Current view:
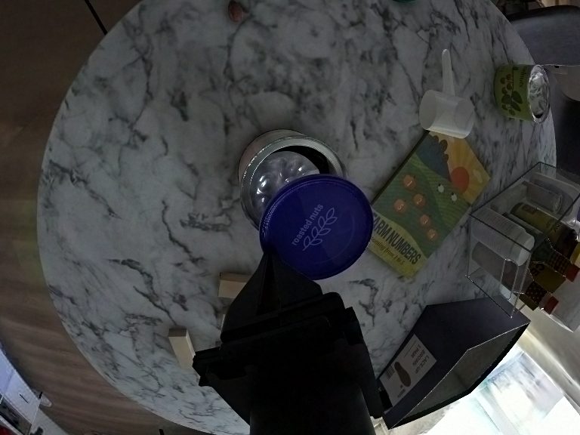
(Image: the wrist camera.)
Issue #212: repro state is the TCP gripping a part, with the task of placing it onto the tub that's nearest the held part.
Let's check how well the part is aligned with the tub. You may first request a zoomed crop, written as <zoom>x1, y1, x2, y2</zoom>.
<zoom>150, 60, 440, 350</zoom>
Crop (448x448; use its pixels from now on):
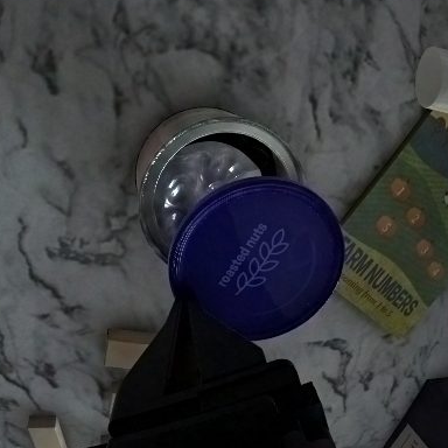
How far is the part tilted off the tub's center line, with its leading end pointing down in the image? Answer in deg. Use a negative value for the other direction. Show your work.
Leading end at (258, 262)
10 mm back along its center line: (262, 272)
If it were straight, that would be at (264, 272)
The difference has a component of 0.1 px down in the image
At about 1.89 px/mm, that's 0.1 / 1.89 = 0.1 mm
Its rear end leans asin(0.1 / 10) = 1° that way, so its leading end points up in the image
Final answer: -1
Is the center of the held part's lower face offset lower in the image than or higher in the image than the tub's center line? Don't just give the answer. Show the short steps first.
Leading end at (258, 262), tub at (226, 204)
Gap along the axis ≈ 13.9 mm
Pushed straight on, it lands at (249, 251)
Its miss has a component of 48.9 px down in the image
Scale that way ≈ 1.86 px/mm
Offset = 48.9 / 1.86 = 26.3 mm
Final answer: Lower
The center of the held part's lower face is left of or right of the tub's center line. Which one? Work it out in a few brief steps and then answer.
Leading end at (258, 262), tub at (226, 204)
Gap along the axis ≈ 13.9 mm
Pushed straight on, it lands at (249, 251)
Its miss has a component of 25.0 px right
Scale that way ≈ 1.93 px/mm
Offset = 25.0 / 1.93 = 13.0 mm
Final answer: Right
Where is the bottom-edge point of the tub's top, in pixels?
(225, 281)
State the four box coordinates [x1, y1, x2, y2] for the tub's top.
[138, 116, 306, 281]
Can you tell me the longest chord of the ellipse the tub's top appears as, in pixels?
173 px
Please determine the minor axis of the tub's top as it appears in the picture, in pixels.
158 px
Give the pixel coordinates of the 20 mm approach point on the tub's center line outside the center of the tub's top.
(236, 218)
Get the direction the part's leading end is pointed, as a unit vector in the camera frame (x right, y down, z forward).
[-0.13, -0.41, 0.90]
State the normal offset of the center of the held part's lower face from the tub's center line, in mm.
29.3 mm
